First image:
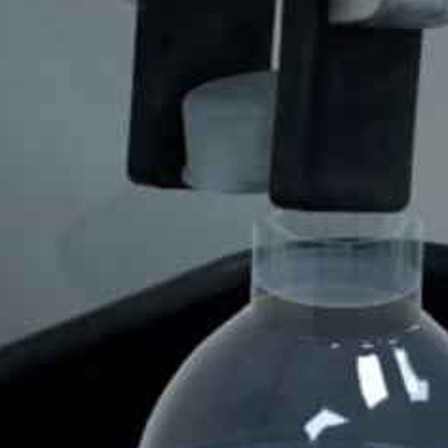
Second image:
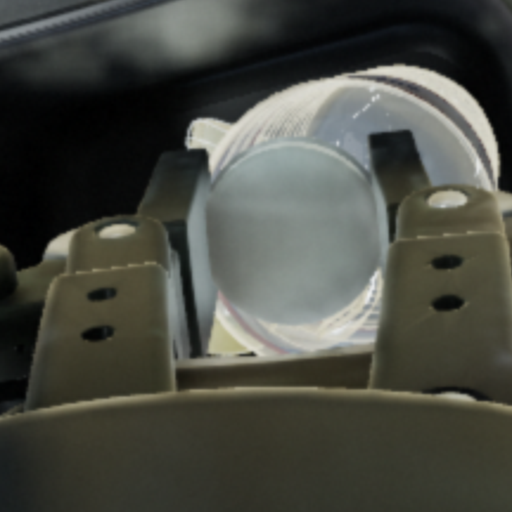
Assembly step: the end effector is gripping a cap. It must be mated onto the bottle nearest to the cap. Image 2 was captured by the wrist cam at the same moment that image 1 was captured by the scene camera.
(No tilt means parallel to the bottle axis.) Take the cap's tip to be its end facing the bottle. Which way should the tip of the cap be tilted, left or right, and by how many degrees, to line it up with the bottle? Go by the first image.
Left, 8 degrees
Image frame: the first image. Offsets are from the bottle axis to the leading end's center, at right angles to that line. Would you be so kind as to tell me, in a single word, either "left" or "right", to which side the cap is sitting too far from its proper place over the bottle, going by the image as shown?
left
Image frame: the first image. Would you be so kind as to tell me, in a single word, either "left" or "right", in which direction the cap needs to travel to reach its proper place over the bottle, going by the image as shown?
right
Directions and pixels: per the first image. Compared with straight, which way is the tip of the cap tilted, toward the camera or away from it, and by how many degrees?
Toward the camera, 5°
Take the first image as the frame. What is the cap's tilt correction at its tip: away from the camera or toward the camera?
The tip needs 5° away from the camera.
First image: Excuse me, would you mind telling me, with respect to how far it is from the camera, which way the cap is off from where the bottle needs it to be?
Too near the camera
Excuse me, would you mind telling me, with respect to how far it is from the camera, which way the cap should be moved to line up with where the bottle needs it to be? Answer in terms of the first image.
Farther from the camera
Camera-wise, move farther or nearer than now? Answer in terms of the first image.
Farther
